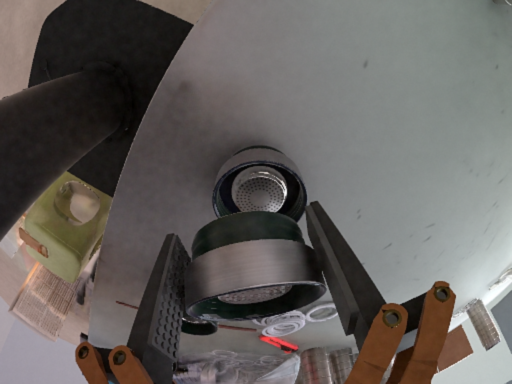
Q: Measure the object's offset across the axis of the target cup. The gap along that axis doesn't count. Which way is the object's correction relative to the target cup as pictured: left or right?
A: Right
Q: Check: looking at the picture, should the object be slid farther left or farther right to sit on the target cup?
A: Farther right
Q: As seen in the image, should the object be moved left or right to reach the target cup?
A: Right
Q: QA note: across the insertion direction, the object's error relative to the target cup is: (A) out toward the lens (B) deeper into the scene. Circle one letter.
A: A
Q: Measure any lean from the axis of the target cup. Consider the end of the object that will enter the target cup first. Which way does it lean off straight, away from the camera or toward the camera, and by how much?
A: Toward the camera, 16°
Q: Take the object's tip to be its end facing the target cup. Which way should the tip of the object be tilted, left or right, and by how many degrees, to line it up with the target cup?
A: Right, 7 degrees
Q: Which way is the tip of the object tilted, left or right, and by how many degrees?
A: Left, 7 degrees
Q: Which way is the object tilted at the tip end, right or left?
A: Left
